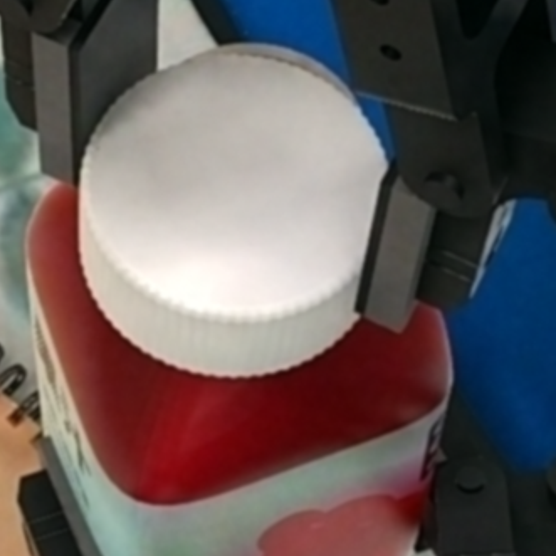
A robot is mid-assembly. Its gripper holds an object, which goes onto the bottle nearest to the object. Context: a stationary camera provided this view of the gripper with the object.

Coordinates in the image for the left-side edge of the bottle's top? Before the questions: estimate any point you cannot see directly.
(134, 129)

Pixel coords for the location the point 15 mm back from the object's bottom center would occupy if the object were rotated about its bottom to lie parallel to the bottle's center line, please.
(235, 187)

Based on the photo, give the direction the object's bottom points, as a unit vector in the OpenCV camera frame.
[-0.04, 0.52, 0.85]

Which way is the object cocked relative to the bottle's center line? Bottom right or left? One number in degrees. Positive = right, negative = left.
0

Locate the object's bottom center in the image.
(231, 242)

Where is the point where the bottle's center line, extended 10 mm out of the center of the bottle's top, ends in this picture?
(255, 102)

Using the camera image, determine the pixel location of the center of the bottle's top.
(252, 139)

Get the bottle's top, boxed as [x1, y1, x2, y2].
[136, 41, 368, 242]

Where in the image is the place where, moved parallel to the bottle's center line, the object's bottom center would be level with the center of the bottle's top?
(229, 263)

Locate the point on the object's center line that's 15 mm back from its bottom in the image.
(236, 185)

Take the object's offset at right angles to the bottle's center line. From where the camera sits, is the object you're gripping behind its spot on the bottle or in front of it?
In front

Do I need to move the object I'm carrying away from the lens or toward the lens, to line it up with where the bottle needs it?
I need to move it away from the lens.

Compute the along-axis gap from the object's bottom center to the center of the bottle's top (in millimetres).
6 mm

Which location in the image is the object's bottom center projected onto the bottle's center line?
(254, 116)
